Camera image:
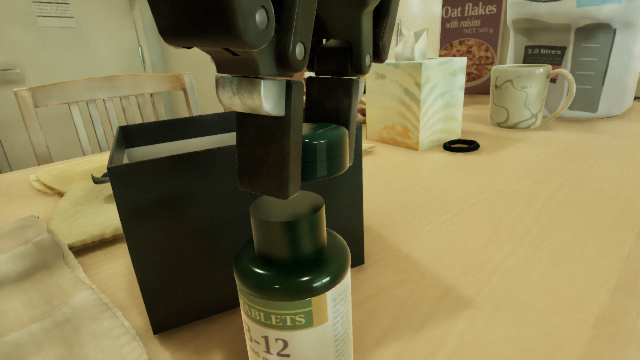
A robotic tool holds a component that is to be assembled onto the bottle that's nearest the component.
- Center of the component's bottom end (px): (298, 169)
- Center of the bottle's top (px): (287, 204)
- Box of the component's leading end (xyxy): [247, 158, 348, 183]
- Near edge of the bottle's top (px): (287, 221)
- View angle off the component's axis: 76°
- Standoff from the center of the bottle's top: 15.4 mm
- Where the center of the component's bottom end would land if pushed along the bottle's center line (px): (301, 204)

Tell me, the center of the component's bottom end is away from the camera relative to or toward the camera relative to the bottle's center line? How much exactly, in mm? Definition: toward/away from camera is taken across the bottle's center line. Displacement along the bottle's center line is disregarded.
Toward, 2.1 mm

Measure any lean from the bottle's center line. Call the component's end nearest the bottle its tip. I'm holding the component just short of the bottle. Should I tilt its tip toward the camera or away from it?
Away from the camera.

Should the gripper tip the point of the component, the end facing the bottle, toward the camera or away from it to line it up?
Away from it

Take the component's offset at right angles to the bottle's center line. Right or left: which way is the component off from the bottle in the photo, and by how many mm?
Right, 5.9 mm
